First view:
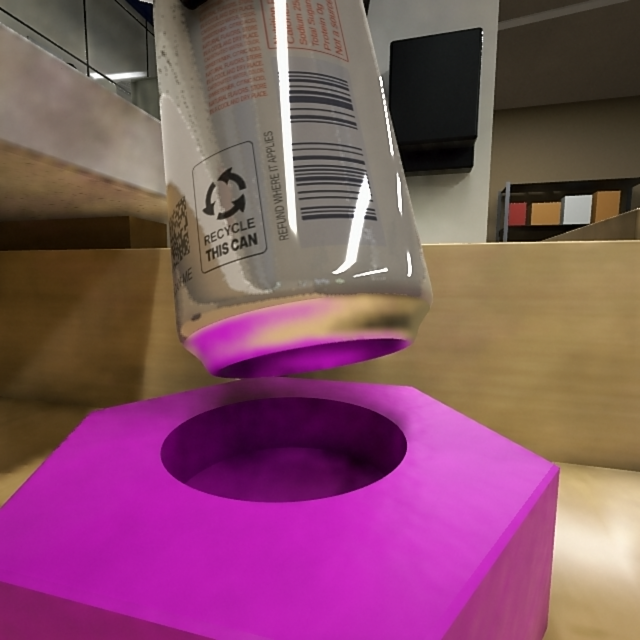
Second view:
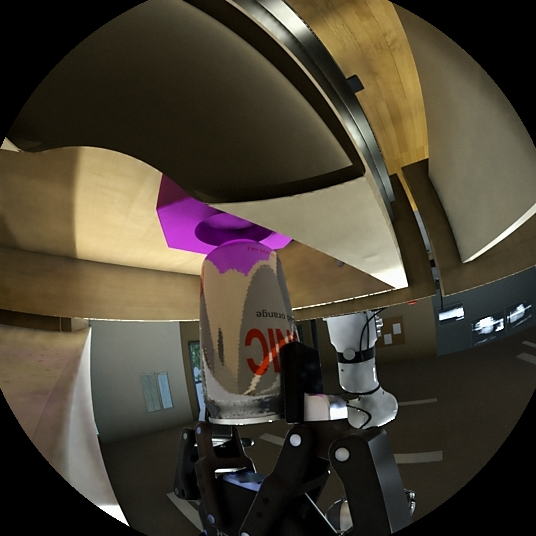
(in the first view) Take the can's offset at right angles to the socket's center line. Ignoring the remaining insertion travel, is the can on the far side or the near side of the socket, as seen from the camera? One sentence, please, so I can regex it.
It is on the near side.
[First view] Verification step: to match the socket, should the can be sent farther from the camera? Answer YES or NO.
YES
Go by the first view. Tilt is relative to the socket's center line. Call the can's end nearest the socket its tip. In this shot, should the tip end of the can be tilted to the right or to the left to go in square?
It should be tilted to the left.
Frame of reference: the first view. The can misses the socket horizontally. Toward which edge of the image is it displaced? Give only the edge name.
right
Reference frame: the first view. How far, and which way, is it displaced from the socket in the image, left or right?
6.4 mm right
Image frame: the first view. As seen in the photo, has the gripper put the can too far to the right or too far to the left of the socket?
It has put it too far to the right.
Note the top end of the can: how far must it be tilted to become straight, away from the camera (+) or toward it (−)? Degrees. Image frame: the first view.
-20°
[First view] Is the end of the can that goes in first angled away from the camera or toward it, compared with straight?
toward
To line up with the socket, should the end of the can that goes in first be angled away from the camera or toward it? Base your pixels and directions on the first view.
away
